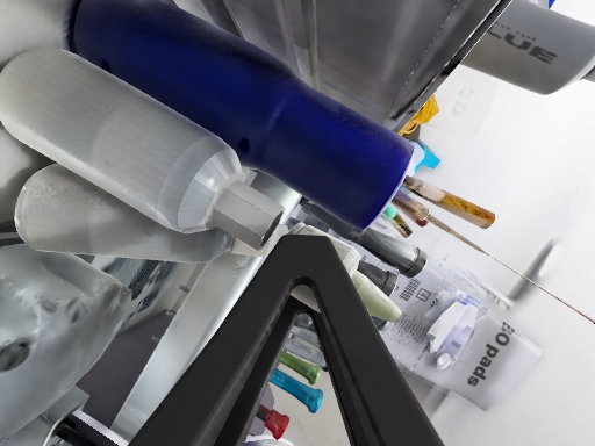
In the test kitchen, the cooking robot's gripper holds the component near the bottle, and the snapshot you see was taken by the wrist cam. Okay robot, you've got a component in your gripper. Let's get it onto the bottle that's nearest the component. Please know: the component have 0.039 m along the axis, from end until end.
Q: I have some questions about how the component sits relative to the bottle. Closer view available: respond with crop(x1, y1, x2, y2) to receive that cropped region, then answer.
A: crop(180, 100, 470, 390)
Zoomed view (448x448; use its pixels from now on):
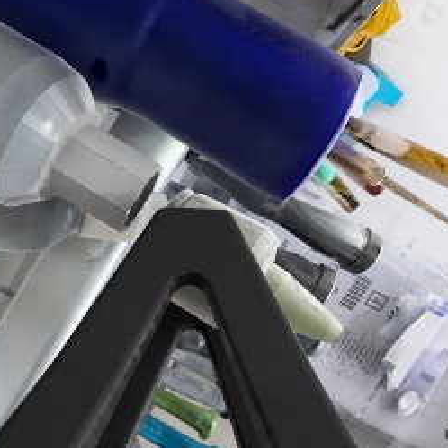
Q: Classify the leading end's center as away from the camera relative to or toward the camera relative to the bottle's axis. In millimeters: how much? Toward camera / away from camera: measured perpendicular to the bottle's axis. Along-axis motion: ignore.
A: Hard to tell from this view: probably between 10 mm toward and 2 mm away. A closer look or another angle would help.
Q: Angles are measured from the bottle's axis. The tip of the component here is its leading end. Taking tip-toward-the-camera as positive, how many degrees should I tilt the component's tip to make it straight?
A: 15 degrees
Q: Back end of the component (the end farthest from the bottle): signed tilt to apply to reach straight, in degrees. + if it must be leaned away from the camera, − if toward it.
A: 15°
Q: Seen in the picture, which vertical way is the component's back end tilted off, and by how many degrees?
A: Up, 2°
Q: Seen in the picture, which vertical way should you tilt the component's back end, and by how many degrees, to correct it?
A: Down, 2°
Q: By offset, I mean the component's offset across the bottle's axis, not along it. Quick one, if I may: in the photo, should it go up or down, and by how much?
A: Up, 4 mm
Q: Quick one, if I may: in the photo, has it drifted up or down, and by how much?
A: Down, 4 mm
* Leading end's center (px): (167, 235)
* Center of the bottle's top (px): (142, 199)
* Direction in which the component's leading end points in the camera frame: [-0.85, -0.43, 0.31]
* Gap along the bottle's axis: 9 mm
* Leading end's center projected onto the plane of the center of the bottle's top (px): (132, 214)
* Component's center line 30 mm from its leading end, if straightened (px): (287, 307)
